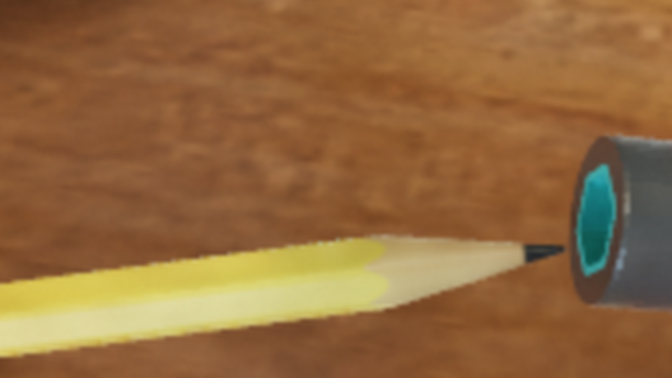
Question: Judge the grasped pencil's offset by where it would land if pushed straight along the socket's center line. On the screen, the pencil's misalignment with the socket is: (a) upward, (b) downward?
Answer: (b) downward
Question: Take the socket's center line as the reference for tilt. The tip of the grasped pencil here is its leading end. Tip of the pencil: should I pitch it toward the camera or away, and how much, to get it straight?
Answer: Away, 16°
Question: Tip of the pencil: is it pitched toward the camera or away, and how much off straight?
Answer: Toward, 16°
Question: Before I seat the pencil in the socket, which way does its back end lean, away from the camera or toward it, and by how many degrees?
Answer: Away from the camera, by 16 degrees.
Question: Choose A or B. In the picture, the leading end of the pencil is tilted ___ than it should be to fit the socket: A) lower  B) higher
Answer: B
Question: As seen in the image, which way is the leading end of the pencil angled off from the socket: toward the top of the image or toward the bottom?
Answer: top
